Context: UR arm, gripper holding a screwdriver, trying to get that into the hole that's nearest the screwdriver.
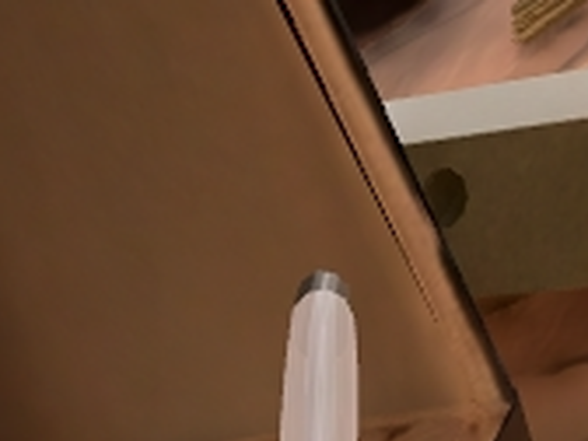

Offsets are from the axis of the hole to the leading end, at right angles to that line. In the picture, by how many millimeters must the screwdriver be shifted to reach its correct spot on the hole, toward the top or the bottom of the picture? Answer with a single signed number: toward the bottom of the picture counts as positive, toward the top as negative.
+9.4 mm

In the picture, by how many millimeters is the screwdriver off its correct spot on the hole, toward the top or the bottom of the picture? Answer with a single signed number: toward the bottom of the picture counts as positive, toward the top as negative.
-9.4 mm

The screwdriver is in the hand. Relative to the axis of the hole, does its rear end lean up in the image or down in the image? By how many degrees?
Down, 5 degrees

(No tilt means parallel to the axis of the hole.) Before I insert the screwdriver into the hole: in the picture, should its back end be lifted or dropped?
Lifted

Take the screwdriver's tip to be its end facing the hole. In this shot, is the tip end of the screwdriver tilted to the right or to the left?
It's tilted to the left.

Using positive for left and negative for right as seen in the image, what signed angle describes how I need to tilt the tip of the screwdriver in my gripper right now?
-15°

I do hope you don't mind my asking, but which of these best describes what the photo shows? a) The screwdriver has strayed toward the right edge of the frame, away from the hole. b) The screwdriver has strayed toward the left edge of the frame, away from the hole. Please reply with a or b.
b

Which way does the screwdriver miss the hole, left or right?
left
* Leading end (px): (323, 299)
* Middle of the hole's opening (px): (443, 199)
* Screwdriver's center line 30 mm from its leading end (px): (319, 407)
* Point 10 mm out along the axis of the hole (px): (434, 213)
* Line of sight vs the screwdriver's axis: 25 degrees
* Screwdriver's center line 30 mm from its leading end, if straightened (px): (262, 383)
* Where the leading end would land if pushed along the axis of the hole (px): (433, 145)
